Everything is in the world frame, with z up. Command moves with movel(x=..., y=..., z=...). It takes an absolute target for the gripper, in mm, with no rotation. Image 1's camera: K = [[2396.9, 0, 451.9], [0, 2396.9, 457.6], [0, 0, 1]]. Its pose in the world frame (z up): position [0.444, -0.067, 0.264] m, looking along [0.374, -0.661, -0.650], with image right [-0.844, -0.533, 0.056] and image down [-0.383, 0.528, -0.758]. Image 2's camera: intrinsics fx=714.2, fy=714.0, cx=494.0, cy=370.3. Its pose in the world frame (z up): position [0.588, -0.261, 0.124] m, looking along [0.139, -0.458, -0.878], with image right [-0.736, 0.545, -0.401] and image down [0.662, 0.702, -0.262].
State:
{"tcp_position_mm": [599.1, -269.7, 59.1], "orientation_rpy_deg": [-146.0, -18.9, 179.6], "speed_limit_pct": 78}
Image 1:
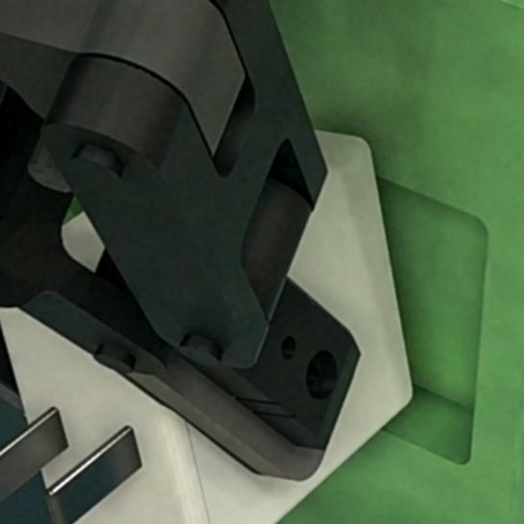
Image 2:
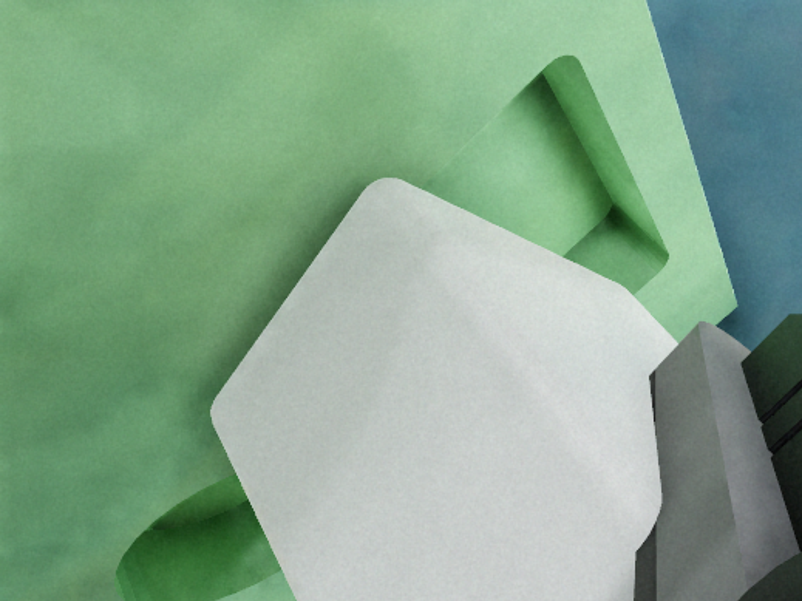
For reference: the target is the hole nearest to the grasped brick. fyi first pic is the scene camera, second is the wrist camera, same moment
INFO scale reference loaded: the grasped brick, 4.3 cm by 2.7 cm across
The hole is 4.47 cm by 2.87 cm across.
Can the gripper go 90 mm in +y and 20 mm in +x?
movel(x=619.1, y=-179.7, z=59.1)
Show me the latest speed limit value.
78%
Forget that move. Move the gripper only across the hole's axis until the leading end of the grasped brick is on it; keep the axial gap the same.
movel(x=587.8, y=-269.7, z=52.3)
